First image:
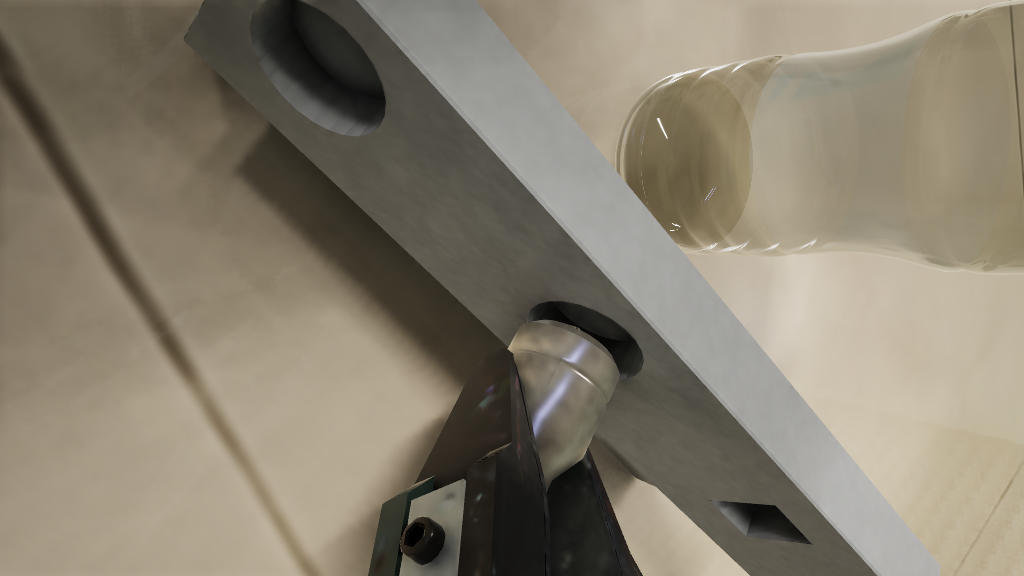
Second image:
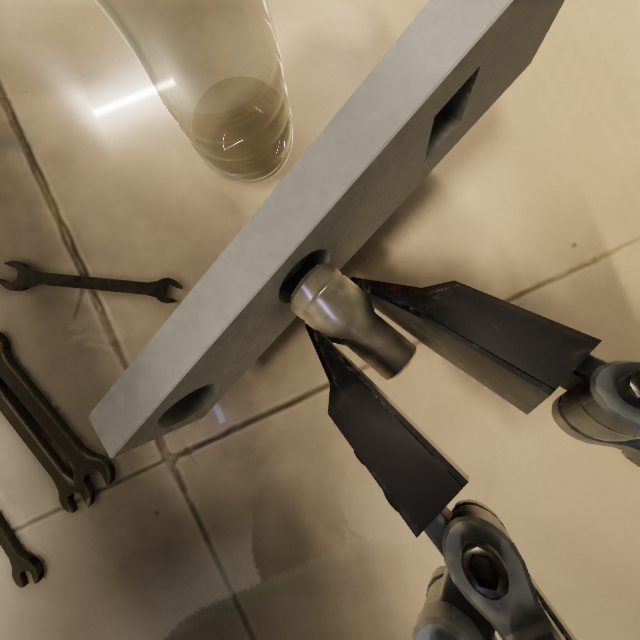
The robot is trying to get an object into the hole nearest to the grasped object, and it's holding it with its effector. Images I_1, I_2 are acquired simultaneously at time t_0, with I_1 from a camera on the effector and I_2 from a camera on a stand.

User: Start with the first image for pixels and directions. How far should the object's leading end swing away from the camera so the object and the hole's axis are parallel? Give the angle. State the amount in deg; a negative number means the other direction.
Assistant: +7
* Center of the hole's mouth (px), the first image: (583, 342)
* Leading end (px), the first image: (572, 345)
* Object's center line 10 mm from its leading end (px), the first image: (549, 390)
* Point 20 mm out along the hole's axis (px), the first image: (540, 431)
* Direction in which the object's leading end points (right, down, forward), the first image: [0.45, -0.79, 0.41]
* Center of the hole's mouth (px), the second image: (305, 278)
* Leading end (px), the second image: (307, 284)
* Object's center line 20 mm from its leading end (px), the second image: (350, 320)
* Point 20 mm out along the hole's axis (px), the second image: (345, 317)
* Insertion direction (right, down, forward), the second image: [-0.68, -0.69, 0.24]
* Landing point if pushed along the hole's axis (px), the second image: (304, 281)
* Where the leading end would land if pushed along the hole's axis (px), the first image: (575, 339)
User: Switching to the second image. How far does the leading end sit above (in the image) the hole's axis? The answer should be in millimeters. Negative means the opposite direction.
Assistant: -1.2
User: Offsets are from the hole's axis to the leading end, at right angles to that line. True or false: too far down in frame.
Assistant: True
